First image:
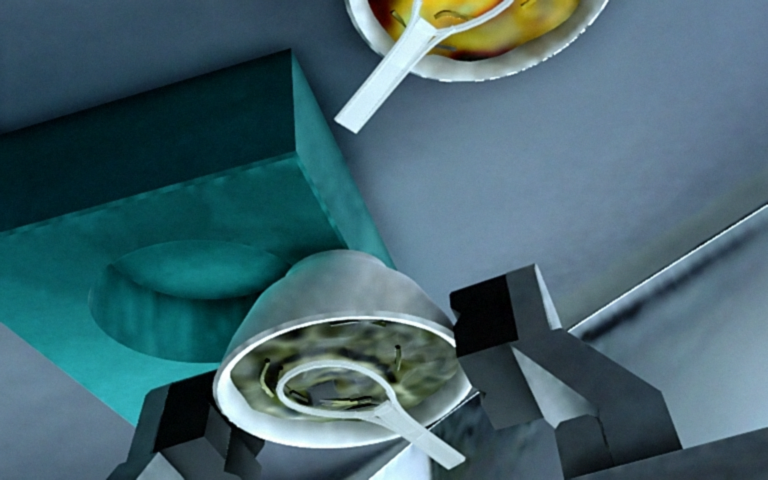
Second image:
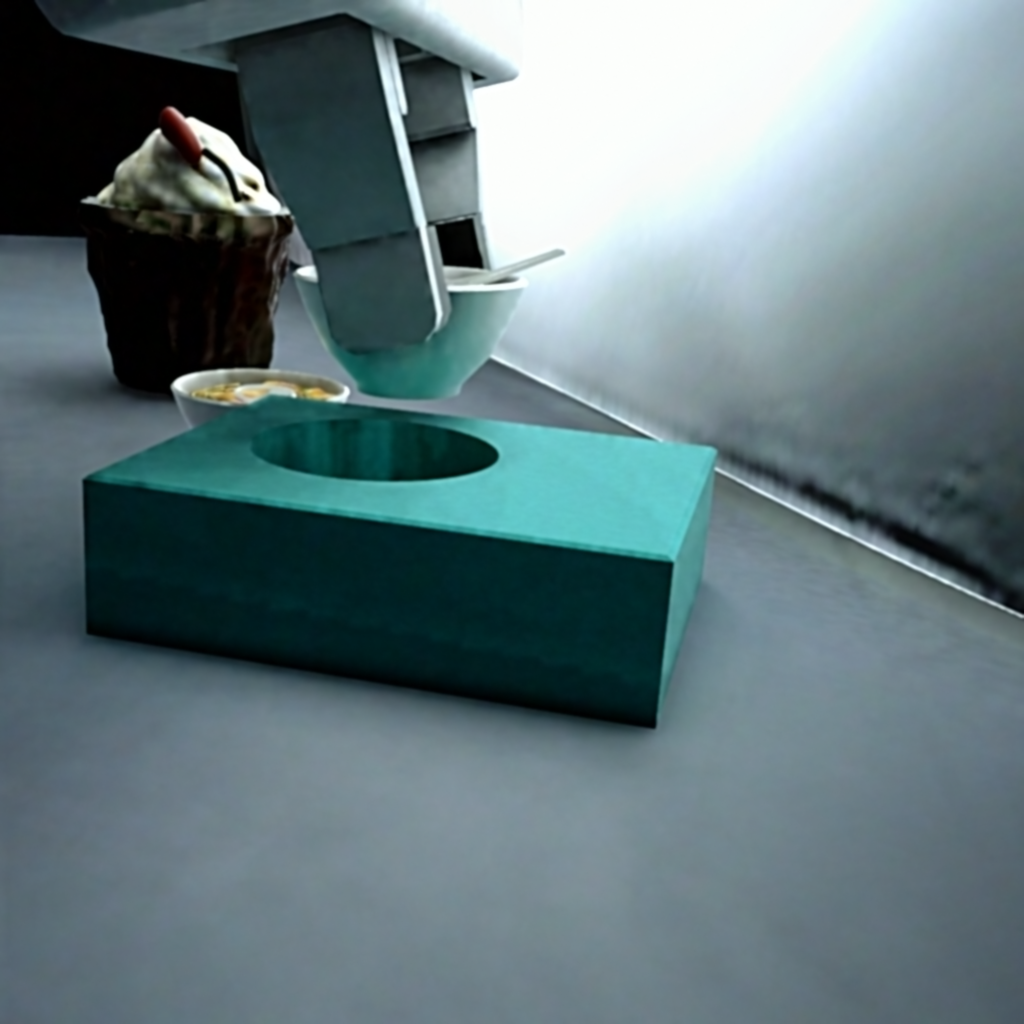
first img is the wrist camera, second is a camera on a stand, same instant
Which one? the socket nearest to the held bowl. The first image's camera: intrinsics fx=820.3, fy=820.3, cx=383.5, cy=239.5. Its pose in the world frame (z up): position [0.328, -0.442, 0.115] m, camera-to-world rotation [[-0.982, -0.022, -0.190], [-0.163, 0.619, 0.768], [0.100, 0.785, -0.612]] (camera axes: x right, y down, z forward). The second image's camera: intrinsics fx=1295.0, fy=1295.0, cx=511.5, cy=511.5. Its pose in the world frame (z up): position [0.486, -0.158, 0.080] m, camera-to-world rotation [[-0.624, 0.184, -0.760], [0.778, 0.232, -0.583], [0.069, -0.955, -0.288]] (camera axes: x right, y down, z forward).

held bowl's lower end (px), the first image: (337, 283)
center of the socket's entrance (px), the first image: (204, 307)
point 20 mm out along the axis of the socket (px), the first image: (200, 401)
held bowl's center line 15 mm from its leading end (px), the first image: (343, 354)
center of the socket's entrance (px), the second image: (375, 447)
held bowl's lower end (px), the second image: (408, 390)
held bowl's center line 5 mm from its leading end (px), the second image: (408, 364)
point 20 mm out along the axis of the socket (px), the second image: (380, 330)
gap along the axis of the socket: 0.004 m
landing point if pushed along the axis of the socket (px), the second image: (407, 413)
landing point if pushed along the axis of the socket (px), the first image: (335, 263)
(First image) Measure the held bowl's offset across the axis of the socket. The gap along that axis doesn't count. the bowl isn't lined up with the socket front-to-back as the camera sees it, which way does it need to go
back, away from the camera
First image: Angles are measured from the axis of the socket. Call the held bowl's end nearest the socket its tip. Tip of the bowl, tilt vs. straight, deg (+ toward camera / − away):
-2°
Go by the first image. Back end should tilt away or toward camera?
away
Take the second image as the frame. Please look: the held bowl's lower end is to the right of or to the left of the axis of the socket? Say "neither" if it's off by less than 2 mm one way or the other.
right
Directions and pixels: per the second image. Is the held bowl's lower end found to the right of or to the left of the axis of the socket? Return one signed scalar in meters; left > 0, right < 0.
-0.005
